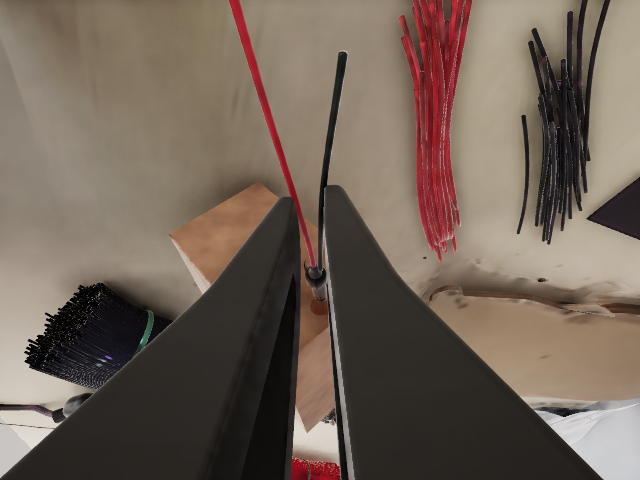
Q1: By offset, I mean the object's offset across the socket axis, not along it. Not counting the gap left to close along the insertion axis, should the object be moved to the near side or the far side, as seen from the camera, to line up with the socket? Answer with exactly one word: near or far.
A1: near

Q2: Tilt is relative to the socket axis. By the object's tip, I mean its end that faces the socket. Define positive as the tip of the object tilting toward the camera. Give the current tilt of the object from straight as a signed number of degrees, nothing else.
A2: -10
